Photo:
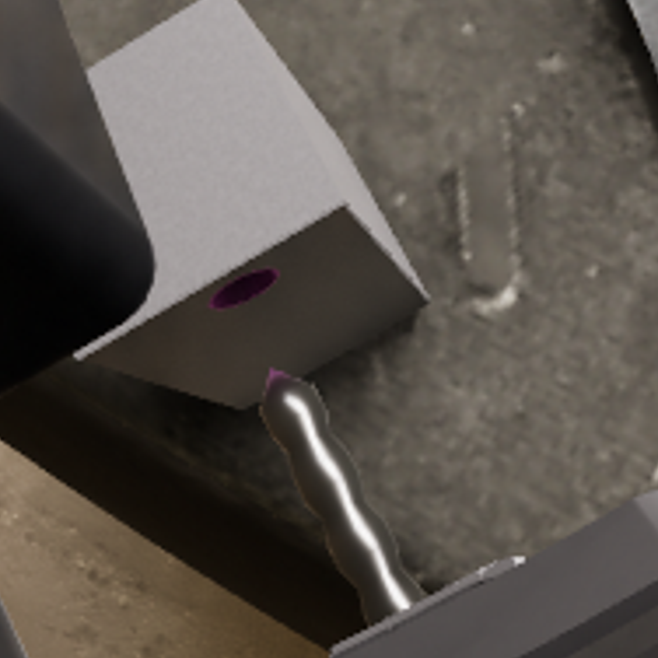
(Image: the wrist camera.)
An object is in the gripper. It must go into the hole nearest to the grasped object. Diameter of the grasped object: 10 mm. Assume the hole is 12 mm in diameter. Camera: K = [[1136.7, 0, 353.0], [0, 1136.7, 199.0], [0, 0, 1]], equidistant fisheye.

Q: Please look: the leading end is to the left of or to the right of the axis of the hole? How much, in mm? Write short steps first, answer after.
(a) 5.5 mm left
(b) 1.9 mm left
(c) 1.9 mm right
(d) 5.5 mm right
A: Leading end at (270, 368), hole at (244, 289)
Gap along the axis ≈ 13.9 mm
Pushed straight in, it lands at (233, 294)
Its miss has a component of 11.3 px to the left
Scale that way ≈ 6.08 px/mm
Offset = 11.3 / 6.08 = 1.9 mm
Answer: b
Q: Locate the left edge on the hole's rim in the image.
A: (211, 305)
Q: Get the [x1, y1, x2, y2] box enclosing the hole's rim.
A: [211, 270, 275, 307]
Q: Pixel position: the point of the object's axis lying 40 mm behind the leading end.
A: (386, 590)
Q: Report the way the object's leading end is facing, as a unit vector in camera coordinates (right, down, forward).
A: [-0.46, -0.81, 0.36]
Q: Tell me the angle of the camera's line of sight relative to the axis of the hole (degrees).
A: 71°
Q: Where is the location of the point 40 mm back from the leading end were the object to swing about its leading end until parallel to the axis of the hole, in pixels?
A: (386, 591)
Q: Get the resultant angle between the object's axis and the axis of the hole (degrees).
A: 1°
